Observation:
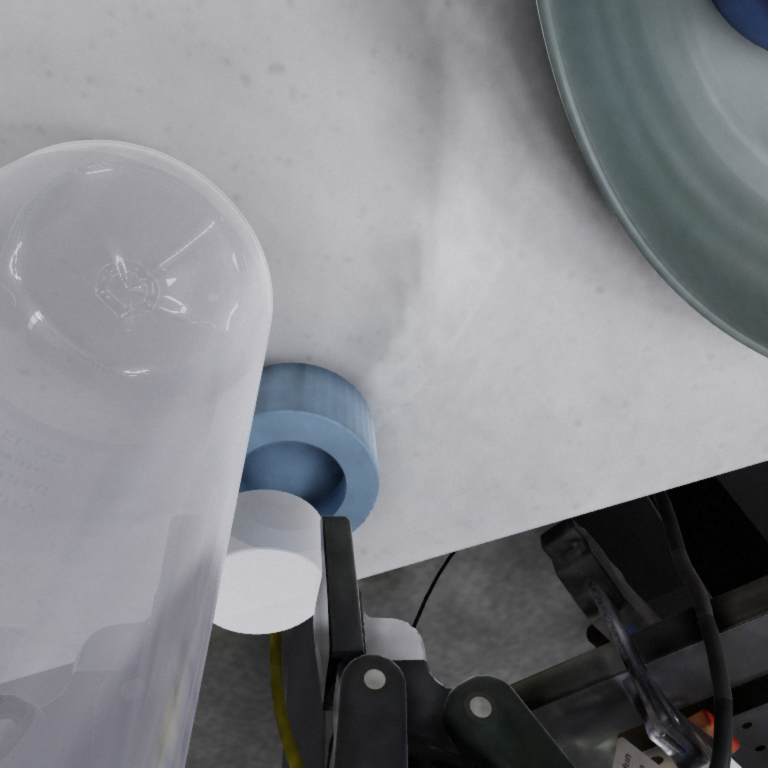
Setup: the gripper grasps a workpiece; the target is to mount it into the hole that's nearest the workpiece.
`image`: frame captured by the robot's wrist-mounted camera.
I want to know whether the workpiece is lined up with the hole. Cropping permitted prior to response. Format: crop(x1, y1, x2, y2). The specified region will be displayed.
crop(190, 400, 440, 650)
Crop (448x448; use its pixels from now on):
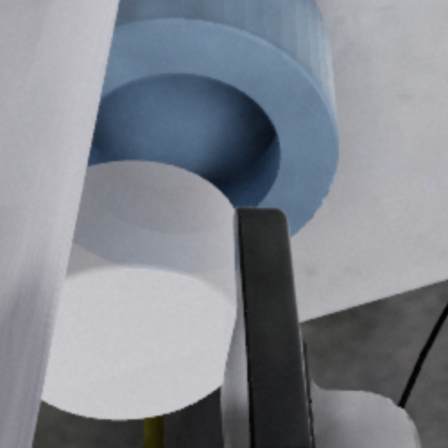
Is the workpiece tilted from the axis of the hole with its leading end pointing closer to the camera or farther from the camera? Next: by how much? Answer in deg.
4° closer
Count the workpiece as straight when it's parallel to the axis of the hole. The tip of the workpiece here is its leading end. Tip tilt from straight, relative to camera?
4° toward the camera.
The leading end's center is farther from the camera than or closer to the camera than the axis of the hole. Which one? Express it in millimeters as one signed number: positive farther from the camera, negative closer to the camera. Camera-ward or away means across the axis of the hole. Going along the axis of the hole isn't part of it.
0
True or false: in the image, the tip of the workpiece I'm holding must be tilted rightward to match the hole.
True
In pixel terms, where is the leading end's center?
(130, 240)
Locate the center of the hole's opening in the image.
(178, 156)
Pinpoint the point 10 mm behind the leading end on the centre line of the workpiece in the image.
(128, 299)
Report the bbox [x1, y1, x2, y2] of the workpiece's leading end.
[18, 160, 240, 313]
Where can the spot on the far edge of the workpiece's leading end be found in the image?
(123, 313)
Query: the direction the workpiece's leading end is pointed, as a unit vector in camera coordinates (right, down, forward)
[-0.12, -0.57, 0.82]
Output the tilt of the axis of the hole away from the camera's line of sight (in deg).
39
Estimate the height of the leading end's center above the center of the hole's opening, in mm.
19
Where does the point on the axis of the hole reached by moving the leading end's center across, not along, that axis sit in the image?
(170, 245)
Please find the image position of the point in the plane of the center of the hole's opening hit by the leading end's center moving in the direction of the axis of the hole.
(142, 152)
